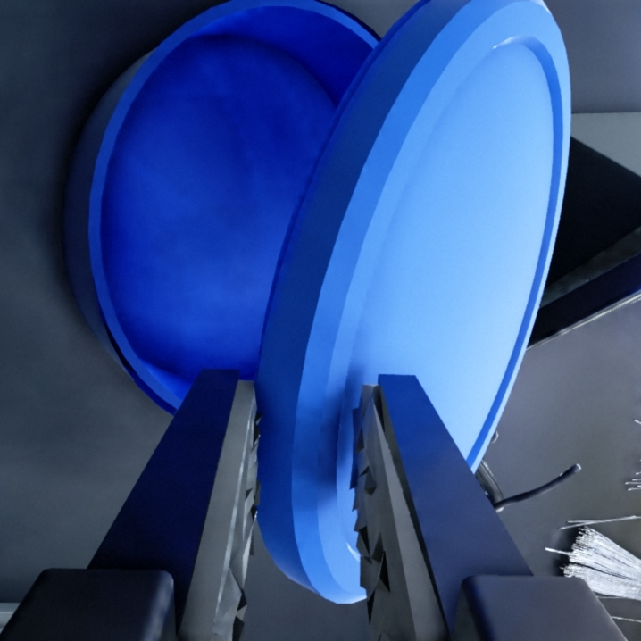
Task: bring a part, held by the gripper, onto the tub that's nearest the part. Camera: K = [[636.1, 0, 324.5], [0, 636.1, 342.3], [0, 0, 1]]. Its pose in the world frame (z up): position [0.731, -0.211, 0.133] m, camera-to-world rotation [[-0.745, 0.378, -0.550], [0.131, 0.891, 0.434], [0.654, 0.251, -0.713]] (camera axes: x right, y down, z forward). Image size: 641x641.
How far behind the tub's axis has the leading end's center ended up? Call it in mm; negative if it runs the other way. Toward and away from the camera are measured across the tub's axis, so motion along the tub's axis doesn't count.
-0.5

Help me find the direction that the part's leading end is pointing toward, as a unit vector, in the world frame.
[0.25, -0.16, -0.95]

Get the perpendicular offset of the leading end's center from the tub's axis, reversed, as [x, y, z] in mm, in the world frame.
[-4.0, -6.5, 0.0]

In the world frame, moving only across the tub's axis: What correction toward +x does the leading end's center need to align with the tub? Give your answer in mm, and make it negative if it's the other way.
-4.0

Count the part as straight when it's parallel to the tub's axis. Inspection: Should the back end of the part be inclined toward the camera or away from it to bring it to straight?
The back end should be inclined 17° toward the camera.

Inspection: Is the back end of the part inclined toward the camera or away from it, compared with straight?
The back end is inclined 17° away from the camera.

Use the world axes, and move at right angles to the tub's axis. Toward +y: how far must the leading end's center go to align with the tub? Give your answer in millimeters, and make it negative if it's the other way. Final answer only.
-6.5

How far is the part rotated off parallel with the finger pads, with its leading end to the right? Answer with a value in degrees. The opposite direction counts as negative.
-55

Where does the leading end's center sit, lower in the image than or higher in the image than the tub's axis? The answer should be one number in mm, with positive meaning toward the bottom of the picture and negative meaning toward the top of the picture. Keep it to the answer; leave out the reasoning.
7.7

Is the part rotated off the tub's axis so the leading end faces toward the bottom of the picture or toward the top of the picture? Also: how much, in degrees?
1° up
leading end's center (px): (427, 303)
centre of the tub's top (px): (297, 231)
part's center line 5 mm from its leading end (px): (454, 311)
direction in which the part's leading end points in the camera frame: [-0.83, -0.28, 0.47]
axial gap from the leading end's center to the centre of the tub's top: 39.3 mm
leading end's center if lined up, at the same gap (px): (440, 260)
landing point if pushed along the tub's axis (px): (287, 266)
